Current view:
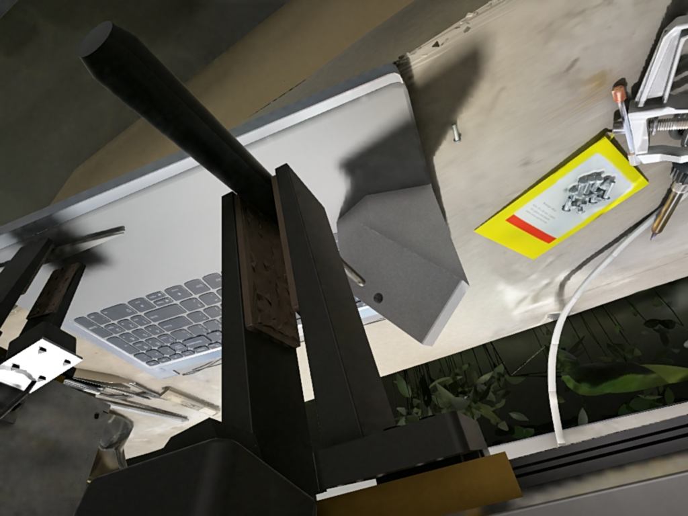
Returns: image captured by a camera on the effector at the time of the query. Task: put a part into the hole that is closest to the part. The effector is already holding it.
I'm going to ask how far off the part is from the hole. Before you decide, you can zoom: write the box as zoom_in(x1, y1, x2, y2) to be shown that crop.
zoom_in(330, 230, 430, 330)
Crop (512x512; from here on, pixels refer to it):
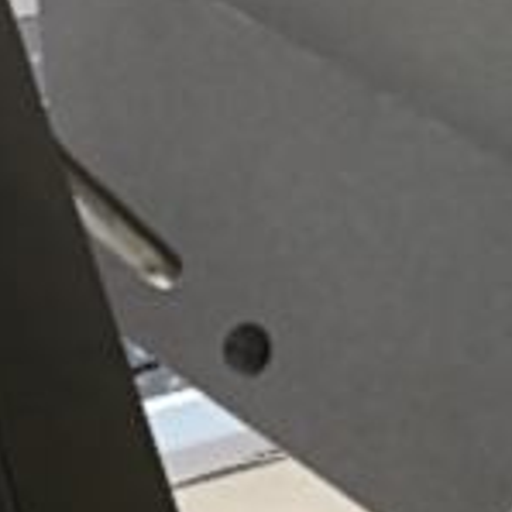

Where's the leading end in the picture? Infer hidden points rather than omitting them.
[179, 282]

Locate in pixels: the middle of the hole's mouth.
[247, 350]

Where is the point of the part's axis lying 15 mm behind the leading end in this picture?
[124, 232]

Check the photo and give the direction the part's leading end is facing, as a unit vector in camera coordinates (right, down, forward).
[0.39, 0.38, 0.84]

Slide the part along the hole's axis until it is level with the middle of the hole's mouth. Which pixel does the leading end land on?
[265, 319]

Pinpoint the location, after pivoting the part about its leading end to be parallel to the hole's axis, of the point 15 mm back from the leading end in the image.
[108, 252]

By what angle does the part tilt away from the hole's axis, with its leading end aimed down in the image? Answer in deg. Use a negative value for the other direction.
9

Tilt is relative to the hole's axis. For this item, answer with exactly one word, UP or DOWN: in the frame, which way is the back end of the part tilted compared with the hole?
UP

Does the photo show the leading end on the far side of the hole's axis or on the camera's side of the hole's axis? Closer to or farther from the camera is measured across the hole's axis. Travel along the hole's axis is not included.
Camera's side
